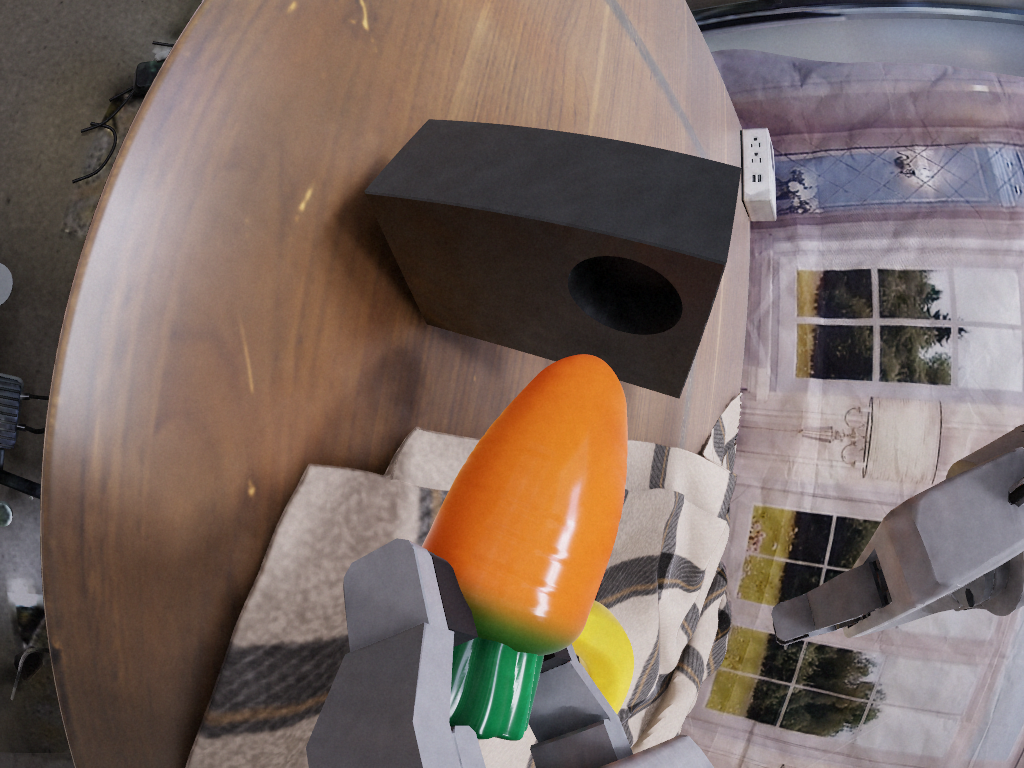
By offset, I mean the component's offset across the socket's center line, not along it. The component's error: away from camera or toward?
Away from the camera.
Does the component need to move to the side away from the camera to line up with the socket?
No
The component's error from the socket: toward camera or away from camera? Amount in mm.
Away from camera, 8 mm.
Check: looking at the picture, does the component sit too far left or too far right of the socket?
Too far left
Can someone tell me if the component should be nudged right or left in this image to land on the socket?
It should be nudged right.
